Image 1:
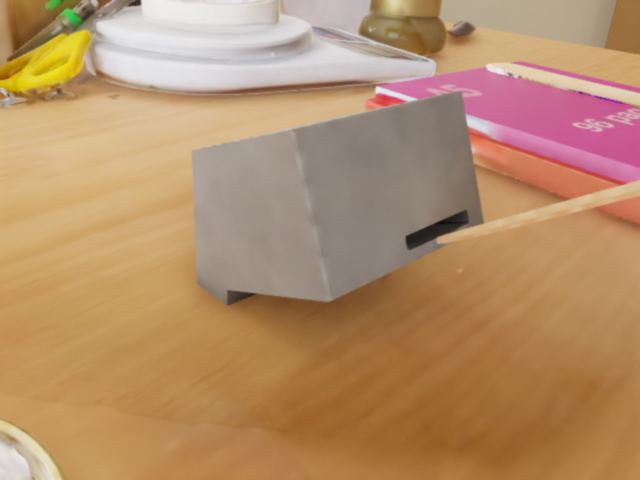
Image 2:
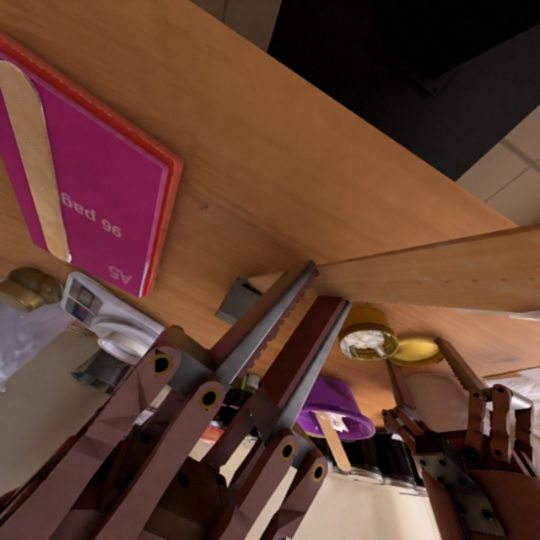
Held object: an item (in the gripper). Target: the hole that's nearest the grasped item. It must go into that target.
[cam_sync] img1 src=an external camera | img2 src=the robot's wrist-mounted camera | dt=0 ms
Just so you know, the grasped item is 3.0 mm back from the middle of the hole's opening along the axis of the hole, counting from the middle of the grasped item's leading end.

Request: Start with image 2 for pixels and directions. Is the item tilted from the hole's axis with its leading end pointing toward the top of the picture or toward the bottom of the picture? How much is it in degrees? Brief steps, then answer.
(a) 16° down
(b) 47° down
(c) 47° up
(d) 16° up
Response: Leading end at (254, 286)
50 mm back along its center line: (273, 286)
If it were straight, that would be at (272, 270)
The difference has a component of 14.6 px toward the bottom of the picture
At about 1.09 px/mm, that's 14.6 / 1.09 = 13.4 mm
Its back end leans asin(13.4 / 50) = 16° that way, so its leading end points toward the top of the picture
Final answer: d

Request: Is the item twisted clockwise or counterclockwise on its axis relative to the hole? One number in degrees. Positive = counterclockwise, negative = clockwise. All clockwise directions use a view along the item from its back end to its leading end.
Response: -9

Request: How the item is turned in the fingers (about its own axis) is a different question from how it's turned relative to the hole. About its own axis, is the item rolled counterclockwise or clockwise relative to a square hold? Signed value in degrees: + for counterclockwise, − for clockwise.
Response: +3

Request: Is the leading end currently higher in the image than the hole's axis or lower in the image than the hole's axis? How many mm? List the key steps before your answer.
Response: Leading end at (254, 286), hole at (253, 290)
Gap along the axis ≈ 3.0 mm
Pushed straight in, it lands at (253, 287)
Its miss has a component of 3.2 px toward the top of the picture
Scale that way ≈ 0.85 px/mm
Offset = 3.2 / 0.85 = 3.8 mm
Final answer: higher, 3.8 mm

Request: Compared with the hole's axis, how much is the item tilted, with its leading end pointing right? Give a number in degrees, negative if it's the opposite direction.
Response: -2

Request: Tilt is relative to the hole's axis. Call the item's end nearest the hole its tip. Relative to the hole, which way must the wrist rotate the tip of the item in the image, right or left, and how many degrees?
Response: Right, 2 degrees
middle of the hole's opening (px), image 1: (438, 229)
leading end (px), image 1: (453, 238)
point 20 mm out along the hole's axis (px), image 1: (500, 228)
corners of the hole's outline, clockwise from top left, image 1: (404, 236), (467, 209), (469, 222), (407, 251)
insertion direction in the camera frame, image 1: [-0.65, 0.00, 0.76]
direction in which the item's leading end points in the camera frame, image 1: [-0.47, 0.18, 0.86]
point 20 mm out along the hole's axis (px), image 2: (259, 285)
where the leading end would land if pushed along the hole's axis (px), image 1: (444, 238)
